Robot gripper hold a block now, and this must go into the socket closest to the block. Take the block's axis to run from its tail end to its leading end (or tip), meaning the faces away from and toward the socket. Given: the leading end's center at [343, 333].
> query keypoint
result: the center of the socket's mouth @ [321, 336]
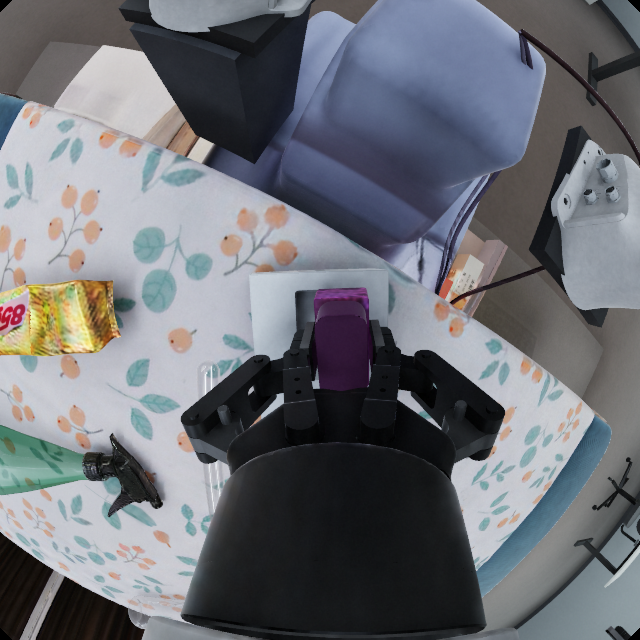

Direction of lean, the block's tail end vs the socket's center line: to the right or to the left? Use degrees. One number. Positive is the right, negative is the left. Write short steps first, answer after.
Leading end at [343, 333]
30 mm back along its center line: [342, 354]
If it were straight, that would be at [354, 344]
The difference has a component of 11.0 px to the left
At about 1.66 px/mm, that's 11.0 / 1.66 = 6.6 mm
Its tail end leans asin(6.6 / 30) = 13° that way, so its leading end points to the right
=> -13
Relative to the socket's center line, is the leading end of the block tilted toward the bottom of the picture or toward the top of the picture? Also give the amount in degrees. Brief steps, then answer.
Leading end at [343, 333]
30 mm back along its center line: [342, 354]
If it were straight, that would be at [354, 344]
The difference has a component of 10.2 px toward the bottom of the picture
At about 1.63 px/mm, that's 10.2 / 1.63 = 6.3 mm
Its tail end leans asin(6.3 / 30) = 12° that way, so its leading end points toward the top of the picture
=> Up, 12 degrees
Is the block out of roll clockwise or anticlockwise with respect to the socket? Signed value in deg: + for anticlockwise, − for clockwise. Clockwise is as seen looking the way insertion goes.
3
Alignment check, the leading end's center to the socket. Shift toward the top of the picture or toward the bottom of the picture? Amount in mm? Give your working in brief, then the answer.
Leading end at [343, 333], socket at [321, 336]
Gap along the axis ≈ 10.4 mm
Pushed straight in, it lands at [340, 329]
Its miss has a component of 6.0 px toward the top of the picture
Scale that way ≈ 1.37 px/mm
Offset = 6.0 / 1.37 = 4.4 mm
=> Down, 4.4 mm
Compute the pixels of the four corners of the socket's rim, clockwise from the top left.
[294, 290], [345, 288], [346, 377], [299, 381]
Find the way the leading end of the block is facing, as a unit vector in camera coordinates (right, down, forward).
[0.08, -0.39, 0.92]
